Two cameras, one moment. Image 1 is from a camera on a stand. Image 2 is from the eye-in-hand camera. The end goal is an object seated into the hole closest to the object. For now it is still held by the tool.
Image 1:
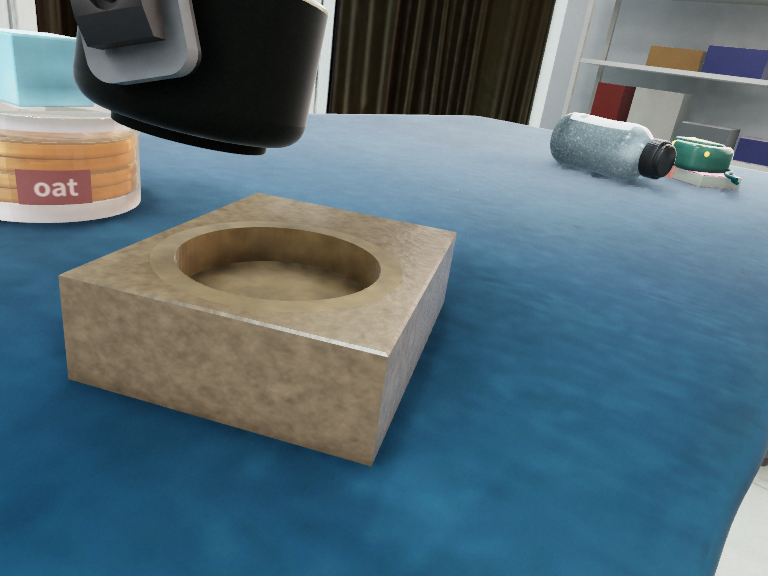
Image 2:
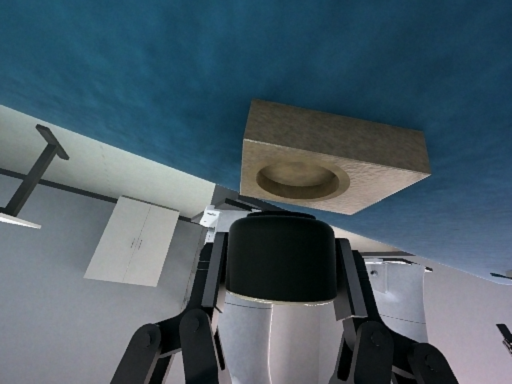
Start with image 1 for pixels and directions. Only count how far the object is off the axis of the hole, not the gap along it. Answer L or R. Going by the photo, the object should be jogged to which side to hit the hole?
R
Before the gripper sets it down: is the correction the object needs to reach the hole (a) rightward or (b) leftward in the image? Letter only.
a
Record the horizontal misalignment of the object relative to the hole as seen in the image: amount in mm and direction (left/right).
26.2 mm left
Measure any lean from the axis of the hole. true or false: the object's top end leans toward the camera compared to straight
false
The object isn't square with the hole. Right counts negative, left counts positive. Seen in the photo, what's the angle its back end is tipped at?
-9°
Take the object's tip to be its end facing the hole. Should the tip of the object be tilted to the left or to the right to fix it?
The tip should be tilted to the right.
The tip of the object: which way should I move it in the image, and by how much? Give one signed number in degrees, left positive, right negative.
-9°
